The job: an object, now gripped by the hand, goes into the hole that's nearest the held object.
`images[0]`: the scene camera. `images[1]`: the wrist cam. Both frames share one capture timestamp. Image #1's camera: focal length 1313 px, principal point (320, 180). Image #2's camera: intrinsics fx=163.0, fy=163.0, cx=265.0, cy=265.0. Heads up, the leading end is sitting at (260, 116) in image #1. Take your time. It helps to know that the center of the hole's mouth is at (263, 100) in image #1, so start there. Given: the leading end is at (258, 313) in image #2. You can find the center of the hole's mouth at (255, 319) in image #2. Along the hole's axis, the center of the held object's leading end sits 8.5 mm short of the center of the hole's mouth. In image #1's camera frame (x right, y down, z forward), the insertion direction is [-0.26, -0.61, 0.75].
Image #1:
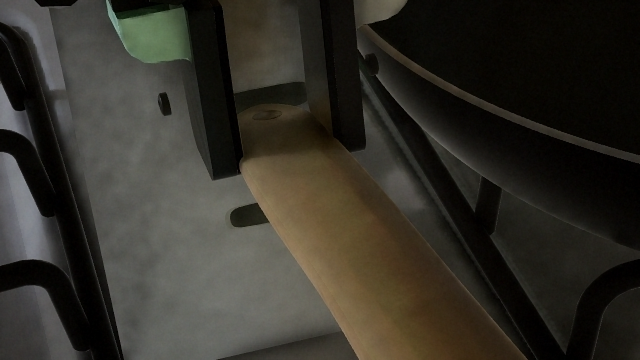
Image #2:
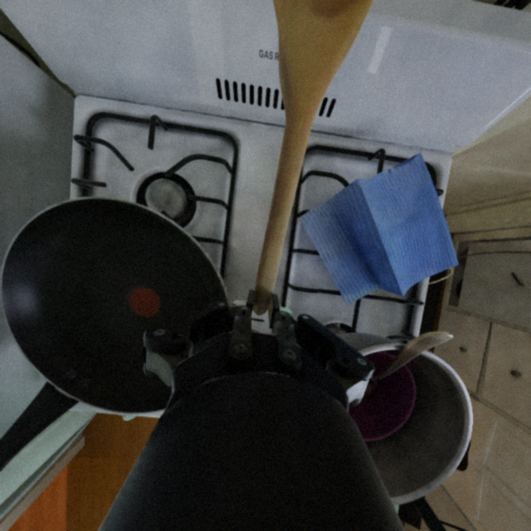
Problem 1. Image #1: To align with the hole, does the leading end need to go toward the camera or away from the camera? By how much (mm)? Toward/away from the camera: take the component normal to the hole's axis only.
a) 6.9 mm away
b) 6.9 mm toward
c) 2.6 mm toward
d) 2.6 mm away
d
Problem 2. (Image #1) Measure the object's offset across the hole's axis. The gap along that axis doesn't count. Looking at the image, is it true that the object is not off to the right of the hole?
Yes
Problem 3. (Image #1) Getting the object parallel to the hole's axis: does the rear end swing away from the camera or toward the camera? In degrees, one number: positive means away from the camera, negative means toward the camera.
+20
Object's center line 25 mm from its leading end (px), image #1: (285, 148)
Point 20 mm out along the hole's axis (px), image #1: (284, 153)
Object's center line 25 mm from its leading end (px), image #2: (262, 296)
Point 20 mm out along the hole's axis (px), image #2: (258, 303)
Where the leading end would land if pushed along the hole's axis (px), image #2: (257, 320)
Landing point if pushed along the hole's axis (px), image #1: (252, 94)
